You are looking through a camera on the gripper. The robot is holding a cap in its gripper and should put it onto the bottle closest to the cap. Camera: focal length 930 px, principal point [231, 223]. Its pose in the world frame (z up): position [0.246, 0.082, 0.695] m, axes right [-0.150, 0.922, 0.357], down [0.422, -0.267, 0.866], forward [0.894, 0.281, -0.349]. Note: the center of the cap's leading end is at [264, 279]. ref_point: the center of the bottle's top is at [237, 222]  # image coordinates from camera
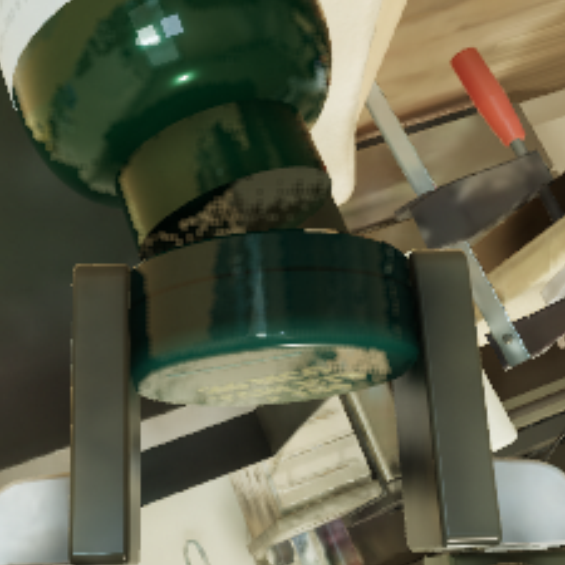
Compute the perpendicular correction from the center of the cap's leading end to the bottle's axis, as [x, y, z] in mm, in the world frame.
[4.0, 0.8, 0.0]

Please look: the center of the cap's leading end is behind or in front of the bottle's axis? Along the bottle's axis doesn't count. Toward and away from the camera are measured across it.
In front

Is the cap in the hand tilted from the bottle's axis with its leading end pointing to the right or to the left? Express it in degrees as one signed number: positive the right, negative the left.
17

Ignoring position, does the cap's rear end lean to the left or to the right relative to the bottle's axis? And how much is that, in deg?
Left, 17°

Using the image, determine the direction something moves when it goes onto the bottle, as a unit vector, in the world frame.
[0.00, 0.00, -1.00]

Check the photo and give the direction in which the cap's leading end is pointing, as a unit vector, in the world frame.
[-0.06, 0.28, -0.96]

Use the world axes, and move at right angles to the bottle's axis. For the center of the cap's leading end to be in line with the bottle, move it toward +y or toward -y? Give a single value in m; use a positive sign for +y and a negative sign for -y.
0.0008
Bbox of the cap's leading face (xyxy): [120, 226, 407, 318]
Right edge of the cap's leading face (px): [408, 262]
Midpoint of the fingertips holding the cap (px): [266, 271]
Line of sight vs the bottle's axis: 70°
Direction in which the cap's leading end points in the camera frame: [-0.07, -0.93, 0.36]
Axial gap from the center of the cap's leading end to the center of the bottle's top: 0.0108 m
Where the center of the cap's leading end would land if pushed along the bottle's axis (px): [236, 212]
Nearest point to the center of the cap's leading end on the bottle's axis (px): [264, 287]
